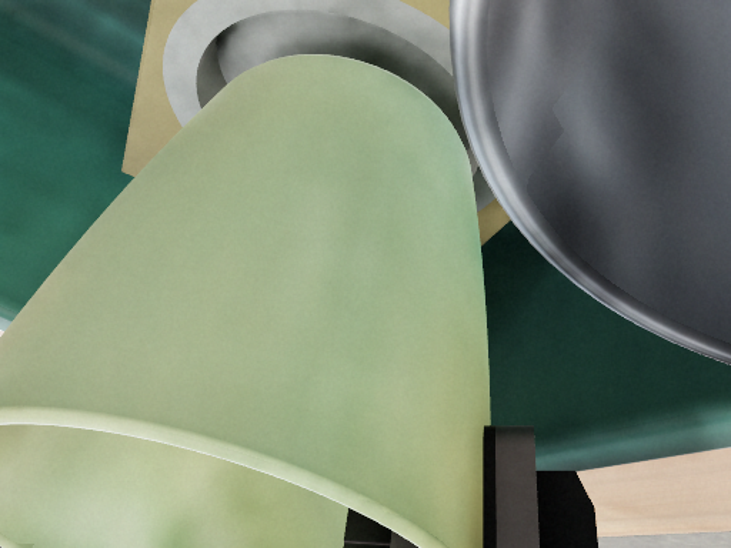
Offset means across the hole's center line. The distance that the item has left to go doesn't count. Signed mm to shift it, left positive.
3 mm
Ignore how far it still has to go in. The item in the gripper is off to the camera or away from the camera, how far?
Away from the camera, 3 mm.
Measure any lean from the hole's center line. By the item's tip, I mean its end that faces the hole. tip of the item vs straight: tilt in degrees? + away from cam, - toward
+8°
